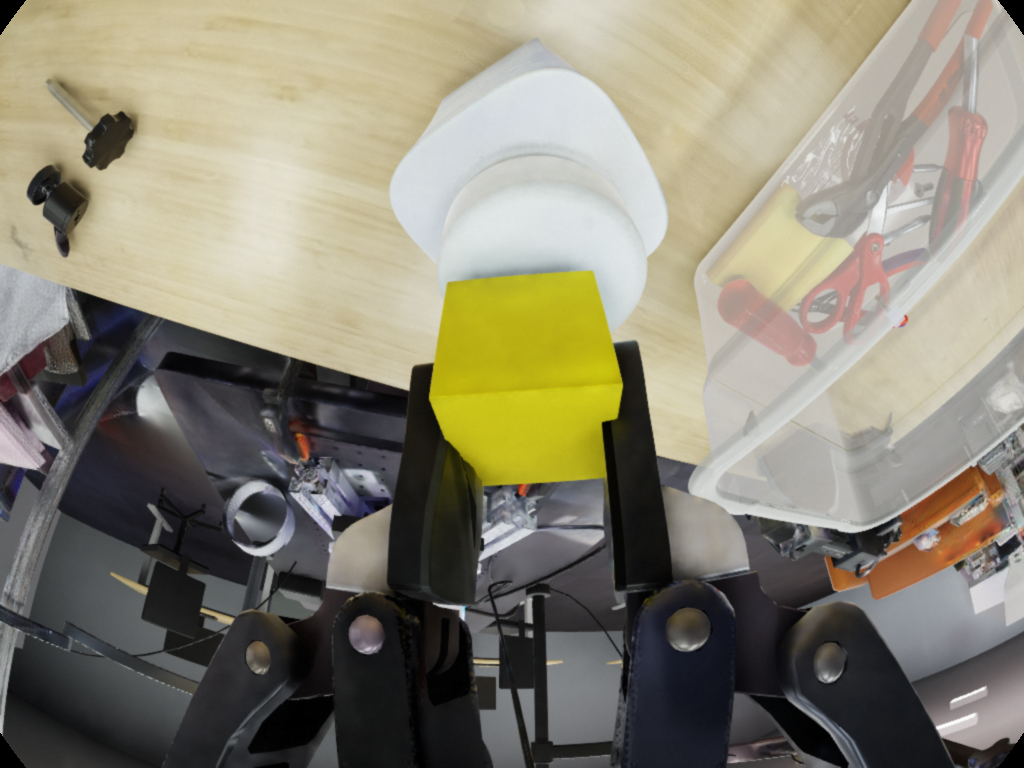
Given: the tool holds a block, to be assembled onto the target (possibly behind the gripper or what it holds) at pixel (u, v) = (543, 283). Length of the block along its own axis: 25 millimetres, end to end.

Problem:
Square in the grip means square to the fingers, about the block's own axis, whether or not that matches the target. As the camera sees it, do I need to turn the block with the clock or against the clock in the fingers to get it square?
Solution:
against

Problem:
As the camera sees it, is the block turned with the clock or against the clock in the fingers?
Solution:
with

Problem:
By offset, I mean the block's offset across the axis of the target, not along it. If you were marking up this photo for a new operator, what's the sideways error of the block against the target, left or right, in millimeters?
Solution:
Left, 4.1 mm

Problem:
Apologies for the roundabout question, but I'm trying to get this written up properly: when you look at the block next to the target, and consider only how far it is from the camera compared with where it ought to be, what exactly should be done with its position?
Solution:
Move it closer to the camera

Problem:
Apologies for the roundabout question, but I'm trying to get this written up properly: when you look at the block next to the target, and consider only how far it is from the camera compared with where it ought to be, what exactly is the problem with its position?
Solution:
It's too far from the camera
